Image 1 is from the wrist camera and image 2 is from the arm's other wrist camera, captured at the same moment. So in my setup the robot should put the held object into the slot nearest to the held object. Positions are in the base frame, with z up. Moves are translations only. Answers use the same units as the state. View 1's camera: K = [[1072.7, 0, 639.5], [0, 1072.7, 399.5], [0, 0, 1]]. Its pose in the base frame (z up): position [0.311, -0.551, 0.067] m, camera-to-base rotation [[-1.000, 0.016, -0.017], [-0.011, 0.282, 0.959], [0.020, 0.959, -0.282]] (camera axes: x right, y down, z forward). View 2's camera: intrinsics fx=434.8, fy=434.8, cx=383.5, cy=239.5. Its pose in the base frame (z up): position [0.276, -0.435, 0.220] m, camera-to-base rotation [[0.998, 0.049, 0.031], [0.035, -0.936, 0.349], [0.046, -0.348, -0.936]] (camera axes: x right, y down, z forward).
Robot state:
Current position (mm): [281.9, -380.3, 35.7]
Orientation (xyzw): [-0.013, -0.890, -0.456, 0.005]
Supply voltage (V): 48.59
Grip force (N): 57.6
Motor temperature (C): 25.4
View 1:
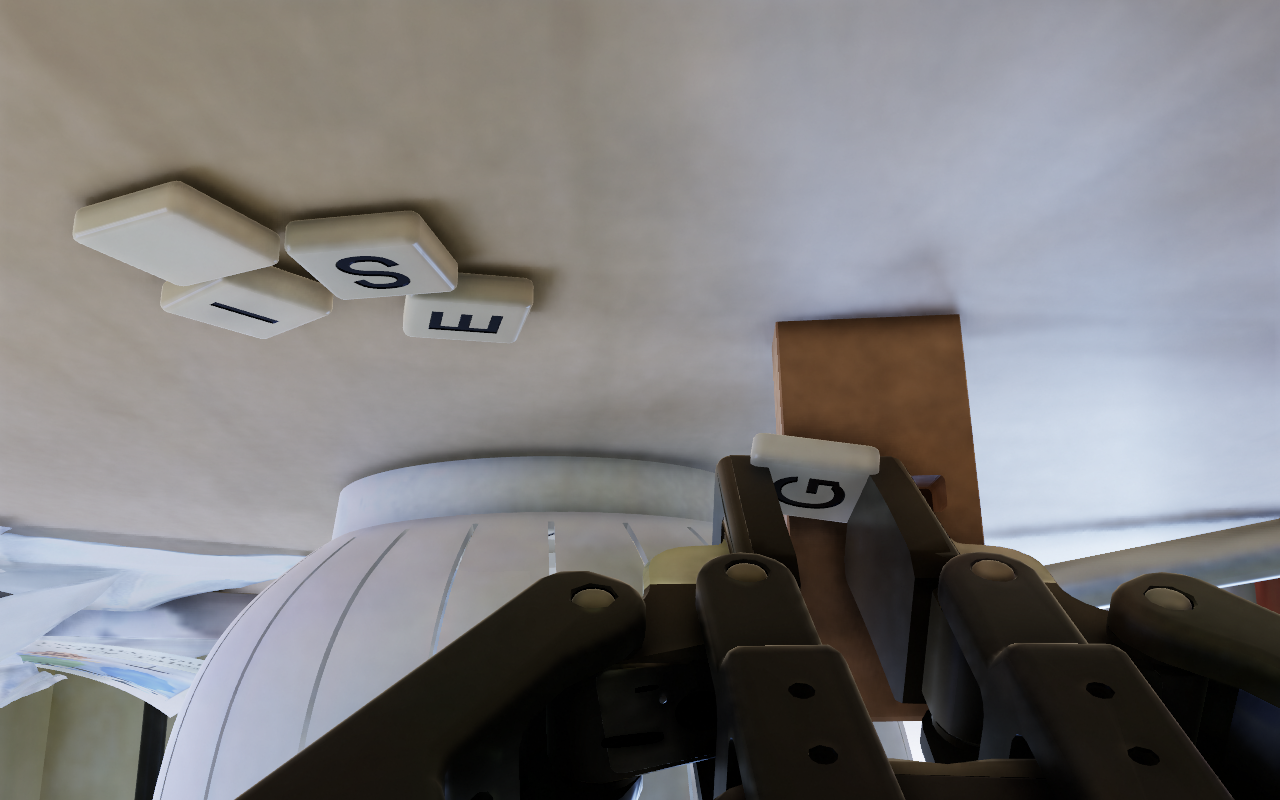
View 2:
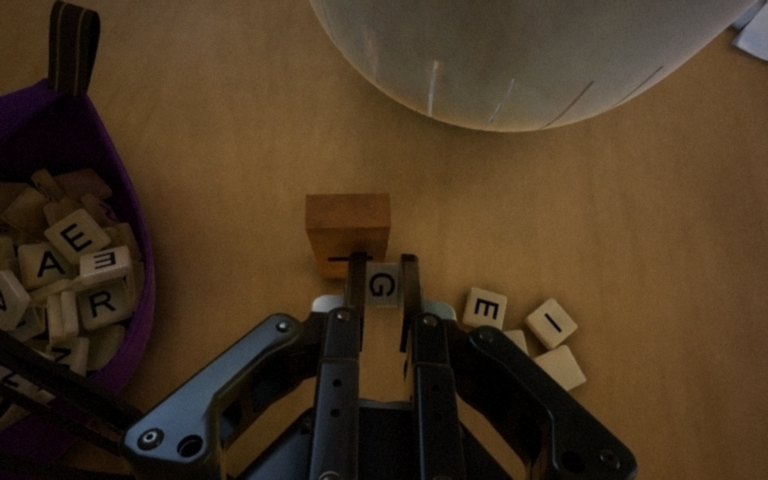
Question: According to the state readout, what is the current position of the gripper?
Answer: [281.9, -380.3, 35.7]

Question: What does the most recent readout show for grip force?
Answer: 57.6 N
